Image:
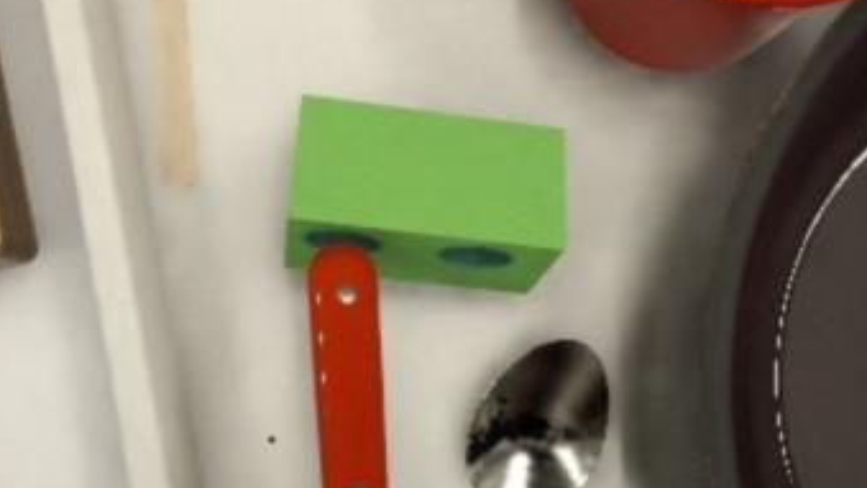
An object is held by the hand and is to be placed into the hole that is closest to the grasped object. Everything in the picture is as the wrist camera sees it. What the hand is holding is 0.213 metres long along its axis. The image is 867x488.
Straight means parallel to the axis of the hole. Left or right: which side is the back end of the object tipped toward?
Right

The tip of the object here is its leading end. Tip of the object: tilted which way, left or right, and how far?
8° to the left

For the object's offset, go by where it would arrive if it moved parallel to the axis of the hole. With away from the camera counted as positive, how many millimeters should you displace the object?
4 mm

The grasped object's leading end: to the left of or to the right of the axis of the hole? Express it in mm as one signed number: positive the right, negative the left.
-1

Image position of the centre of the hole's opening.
[342, 242]

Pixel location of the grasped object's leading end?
[339, 244]

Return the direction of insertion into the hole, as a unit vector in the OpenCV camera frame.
[0.06, -0.92, 0.38]

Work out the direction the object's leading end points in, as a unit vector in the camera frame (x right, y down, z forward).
[-0.07, -0.92, 0.39]

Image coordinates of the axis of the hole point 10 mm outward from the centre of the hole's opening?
[339, 275]

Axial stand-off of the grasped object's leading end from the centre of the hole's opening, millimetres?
2 mm

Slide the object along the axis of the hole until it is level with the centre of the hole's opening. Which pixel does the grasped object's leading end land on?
[340, 236]

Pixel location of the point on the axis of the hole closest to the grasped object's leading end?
[342, 250]
